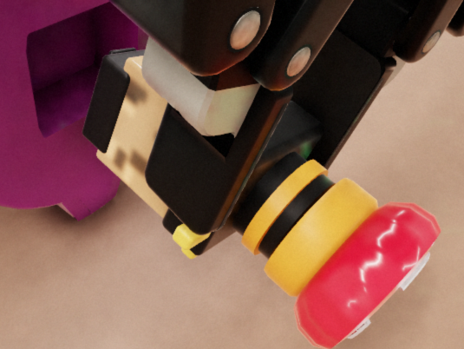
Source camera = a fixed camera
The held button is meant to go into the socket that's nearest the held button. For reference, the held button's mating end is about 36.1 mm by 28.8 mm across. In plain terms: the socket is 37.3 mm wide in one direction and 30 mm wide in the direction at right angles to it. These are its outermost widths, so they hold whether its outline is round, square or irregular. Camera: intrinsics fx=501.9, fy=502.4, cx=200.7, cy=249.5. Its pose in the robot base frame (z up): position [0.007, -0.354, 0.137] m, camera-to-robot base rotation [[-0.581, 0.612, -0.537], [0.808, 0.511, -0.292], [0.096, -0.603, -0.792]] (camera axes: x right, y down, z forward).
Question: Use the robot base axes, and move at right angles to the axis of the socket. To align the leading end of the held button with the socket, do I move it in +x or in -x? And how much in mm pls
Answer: +x, 5.0 mm

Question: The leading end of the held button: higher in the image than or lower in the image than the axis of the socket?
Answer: higher

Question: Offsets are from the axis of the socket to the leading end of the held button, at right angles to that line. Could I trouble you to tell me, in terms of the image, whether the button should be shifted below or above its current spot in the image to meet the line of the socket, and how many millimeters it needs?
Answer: Below, 2.8 mm

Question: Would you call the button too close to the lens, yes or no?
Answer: No

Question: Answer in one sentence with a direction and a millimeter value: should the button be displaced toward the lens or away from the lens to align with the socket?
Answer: It should be displaced 4.3 mm toward the lens.

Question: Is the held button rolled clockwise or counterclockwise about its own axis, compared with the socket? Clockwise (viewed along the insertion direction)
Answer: clockwise

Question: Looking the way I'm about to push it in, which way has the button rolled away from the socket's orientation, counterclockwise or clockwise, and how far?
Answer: Clockwise, 15°.

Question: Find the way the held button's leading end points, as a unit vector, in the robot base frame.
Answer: [-0.11, -0.98, 0.14]

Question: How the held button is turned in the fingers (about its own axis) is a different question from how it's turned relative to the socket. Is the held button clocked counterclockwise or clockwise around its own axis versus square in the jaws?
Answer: clockwise

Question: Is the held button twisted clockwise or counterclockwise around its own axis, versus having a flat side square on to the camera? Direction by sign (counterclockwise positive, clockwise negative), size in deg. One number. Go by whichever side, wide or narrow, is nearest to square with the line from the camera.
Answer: +33

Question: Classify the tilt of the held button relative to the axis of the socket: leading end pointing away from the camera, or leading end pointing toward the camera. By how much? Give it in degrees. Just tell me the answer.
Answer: toward, 4°

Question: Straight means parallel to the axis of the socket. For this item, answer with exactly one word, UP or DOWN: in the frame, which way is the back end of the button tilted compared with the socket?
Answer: DOWN

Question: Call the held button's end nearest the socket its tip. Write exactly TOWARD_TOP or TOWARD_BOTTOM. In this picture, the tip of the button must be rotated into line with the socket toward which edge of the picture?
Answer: TOWARD_BOTTOM

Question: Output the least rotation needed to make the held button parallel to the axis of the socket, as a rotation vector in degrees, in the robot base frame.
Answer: [8, -1, 2]

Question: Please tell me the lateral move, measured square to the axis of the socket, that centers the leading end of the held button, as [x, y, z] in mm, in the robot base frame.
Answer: [5.0, -0.4, 1.0]
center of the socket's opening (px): (89, 66)
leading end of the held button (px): (136, 83)
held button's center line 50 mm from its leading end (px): (277, 202)
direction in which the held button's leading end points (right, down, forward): [-0.71, -0.66, 0.23]

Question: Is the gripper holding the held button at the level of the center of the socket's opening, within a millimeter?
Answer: no
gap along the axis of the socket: 12.9 mm
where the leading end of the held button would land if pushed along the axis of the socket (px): (103, 62)
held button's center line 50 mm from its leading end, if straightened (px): (290, 177)
